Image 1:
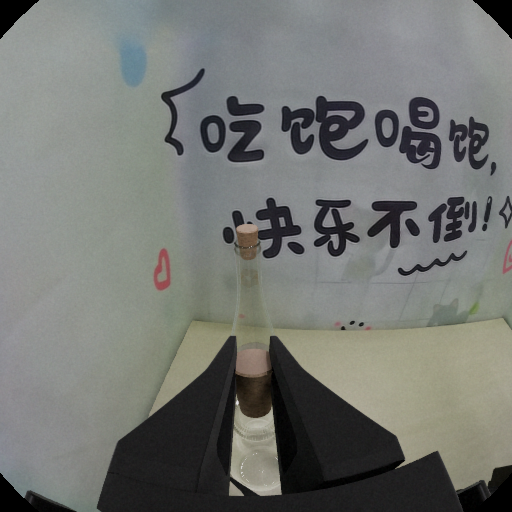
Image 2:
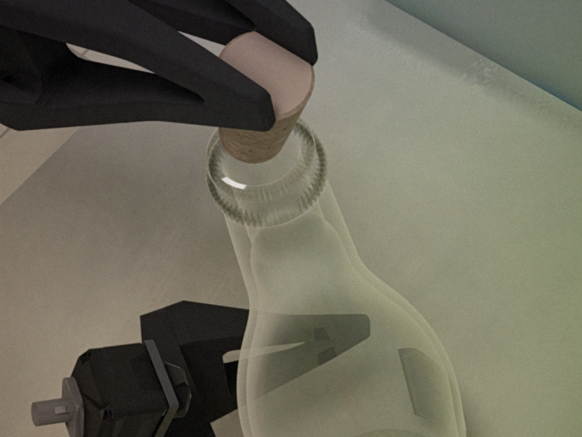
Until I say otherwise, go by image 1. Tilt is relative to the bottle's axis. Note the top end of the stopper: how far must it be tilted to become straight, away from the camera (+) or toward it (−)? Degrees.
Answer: -20°

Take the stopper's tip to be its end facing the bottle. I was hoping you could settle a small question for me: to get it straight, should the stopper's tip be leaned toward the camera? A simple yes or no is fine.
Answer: No

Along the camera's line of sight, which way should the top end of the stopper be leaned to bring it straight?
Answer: Toward the camera
